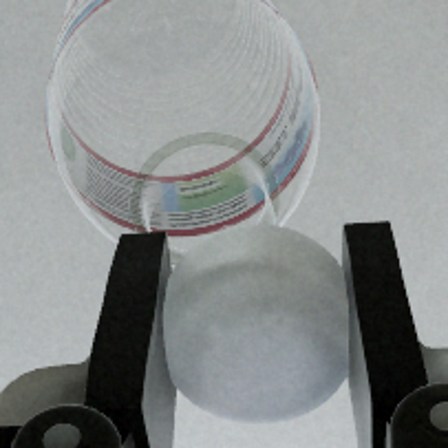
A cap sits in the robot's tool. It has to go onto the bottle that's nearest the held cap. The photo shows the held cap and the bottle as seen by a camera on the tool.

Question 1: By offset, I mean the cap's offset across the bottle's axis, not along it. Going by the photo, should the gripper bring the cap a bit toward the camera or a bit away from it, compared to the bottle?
A bit toward the camera, 1 mm.

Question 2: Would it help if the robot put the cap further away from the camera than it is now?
No

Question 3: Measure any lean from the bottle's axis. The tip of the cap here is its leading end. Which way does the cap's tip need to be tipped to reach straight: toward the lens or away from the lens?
Toward the lens, by 7°.

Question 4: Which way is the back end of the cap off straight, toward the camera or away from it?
Toward the camera, by 7°.

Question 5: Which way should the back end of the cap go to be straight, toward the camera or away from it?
Away from the camera, by 7°.

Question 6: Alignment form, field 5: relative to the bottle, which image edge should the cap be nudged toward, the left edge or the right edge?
Left edge

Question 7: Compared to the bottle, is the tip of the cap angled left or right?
Right.
